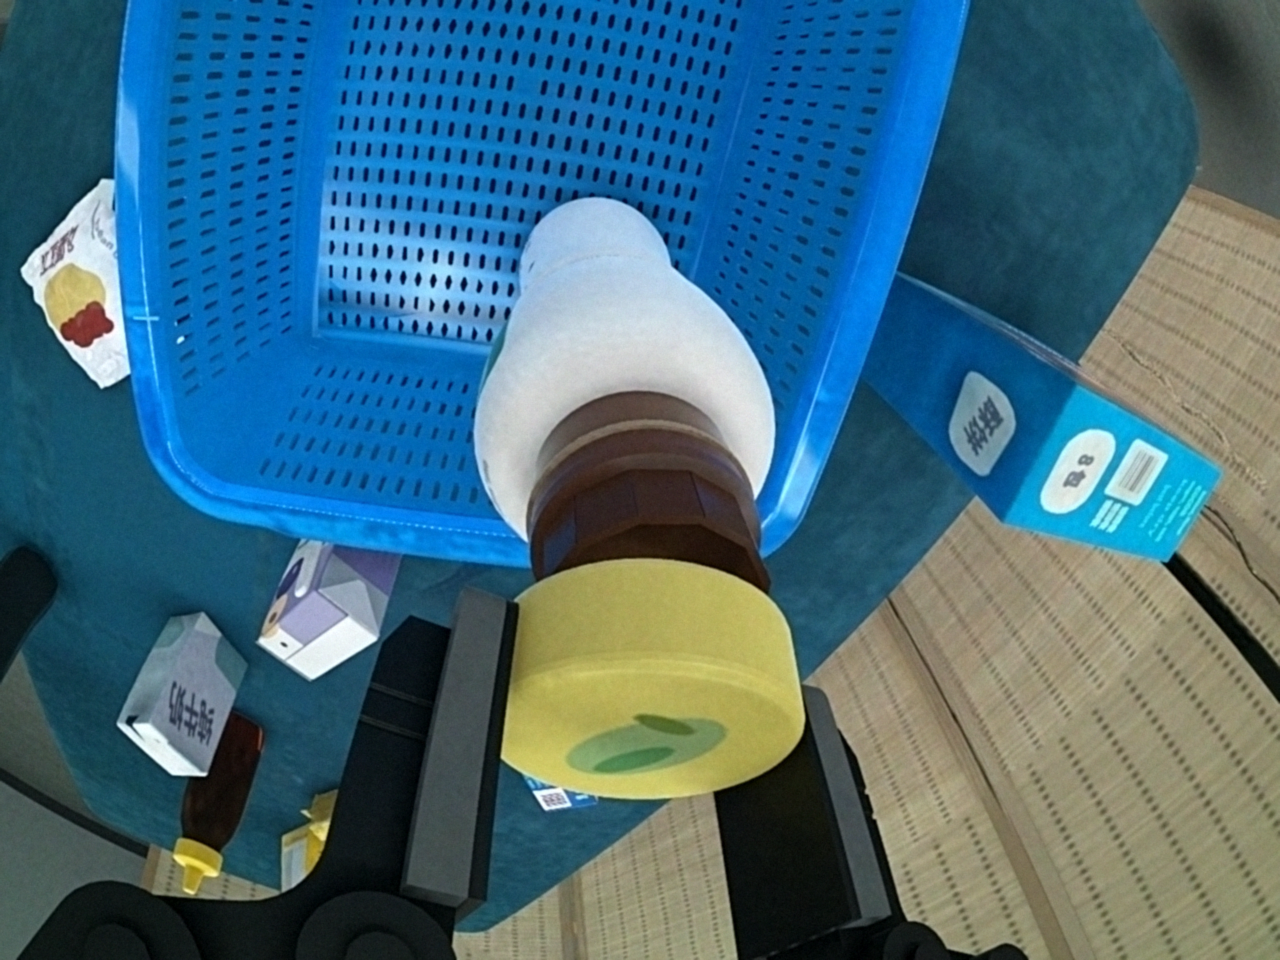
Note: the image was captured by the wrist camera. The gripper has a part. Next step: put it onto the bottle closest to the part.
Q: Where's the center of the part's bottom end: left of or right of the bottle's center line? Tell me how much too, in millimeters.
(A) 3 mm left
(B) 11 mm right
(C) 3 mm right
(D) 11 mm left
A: A
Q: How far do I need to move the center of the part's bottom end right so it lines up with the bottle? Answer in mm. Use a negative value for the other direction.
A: 3
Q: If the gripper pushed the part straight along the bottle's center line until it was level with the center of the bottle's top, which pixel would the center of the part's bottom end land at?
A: (636, 608)
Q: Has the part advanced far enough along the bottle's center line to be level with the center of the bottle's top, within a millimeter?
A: no
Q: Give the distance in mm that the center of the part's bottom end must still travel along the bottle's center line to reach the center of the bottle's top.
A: 8 mm
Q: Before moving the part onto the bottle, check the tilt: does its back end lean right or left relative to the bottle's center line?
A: left
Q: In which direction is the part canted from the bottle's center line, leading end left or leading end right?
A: right
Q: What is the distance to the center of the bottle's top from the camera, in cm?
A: 9.0 cm
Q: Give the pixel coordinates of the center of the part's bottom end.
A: (642, 651)
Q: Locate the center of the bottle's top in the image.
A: (657, 607)
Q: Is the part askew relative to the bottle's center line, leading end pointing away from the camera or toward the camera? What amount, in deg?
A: toward, 6°
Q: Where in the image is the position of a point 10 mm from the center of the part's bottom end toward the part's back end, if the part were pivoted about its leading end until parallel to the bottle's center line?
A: (651, 709)
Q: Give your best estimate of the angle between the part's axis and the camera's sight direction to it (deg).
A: 57°
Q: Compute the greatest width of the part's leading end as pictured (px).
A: 292 px
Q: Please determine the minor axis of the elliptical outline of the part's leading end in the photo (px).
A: 164 px
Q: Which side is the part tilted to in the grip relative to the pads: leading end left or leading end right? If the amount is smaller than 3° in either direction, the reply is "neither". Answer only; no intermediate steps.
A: neither
